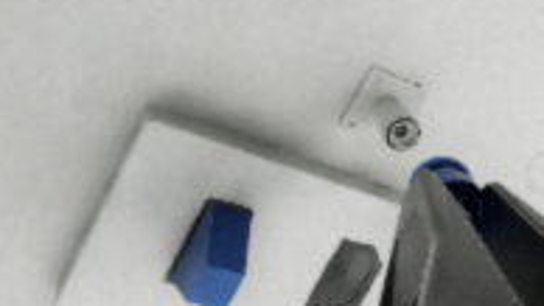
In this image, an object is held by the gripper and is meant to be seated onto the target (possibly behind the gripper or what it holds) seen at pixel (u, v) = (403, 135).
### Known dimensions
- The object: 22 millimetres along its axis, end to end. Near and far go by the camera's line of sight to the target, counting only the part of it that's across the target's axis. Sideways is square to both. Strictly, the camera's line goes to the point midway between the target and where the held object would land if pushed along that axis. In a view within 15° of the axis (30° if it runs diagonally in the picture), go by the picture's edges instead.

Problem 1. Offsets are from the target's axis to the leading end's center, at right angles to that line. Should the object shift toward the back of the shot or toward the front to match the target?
Toward the front
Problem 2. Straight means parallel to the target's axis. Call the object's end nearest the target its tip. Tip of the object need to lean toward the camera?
Yes
